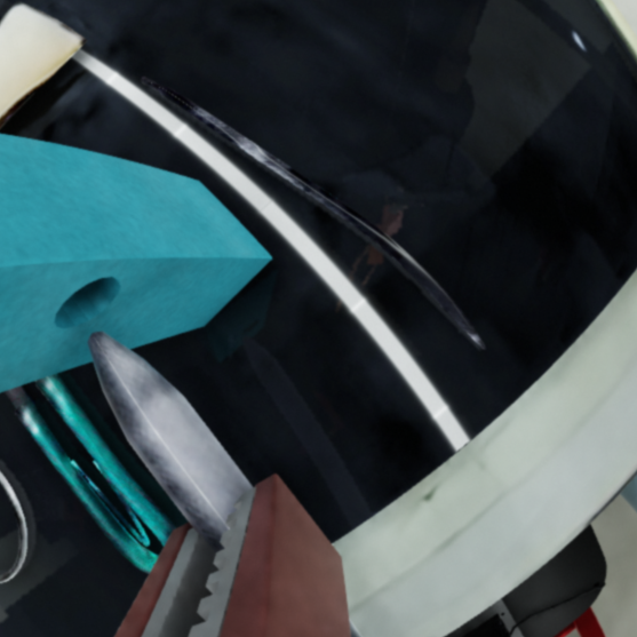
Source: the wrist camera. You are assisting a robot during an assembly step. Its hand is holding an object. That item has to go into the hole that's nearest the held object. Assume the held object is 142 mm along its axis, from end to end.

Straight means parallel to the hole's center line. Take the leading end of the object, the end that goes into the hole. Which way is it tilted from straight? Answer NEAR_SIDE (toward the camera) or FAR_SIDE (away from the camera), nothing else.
NEAR_SIDE
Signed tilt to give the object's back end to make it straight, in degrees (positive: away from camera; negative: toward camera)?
-7°
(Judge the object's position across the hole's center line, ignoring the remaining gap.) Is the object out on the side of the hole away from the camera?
Yes
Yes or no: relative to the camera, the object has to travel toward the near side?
Yes
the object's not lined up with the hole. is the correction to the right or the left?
to the right
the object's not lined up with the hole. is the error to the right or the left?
to the left
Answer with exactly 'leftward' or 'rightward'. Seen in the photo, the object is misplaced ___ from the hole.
leftward
